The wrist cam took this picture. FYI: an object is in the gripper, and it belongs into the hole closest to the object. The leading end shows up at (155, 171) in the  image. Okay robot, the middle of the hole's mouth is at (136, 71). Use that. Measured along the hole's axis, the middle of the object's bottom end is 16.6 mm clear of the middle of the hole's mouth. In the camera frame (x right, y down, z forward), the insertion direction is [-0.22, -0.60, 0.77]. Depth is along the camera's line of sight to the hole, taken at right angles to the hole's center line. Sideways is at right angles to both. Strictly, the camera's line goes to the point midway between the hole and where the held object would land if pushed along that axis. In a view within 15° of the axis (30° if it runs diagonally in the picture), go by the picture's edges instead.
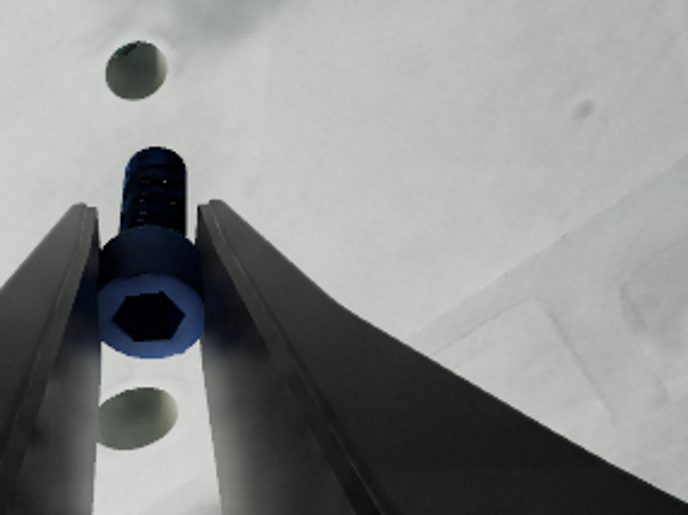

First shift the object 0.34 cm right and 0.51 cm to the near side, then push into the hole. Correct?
Not yet. Tilt the object's tail end 14.0 deg right and 6.2 deg to the far side, pivoting on its leading end. Then make that move, and slide it straight in.
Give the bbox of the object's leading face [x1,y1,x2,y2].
[124, 144, 187, 197]
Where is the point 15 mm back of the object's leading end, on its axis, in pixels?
(152, 240)
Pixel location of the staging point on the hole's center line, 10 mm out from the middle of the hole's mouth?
(153, 105)
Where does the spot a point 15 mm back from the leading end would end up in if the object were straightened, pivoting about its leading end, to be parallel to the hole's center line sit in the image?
(186, 239)
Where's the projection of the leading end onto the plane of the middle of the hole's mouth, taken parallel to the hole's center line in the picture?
(128, 110)
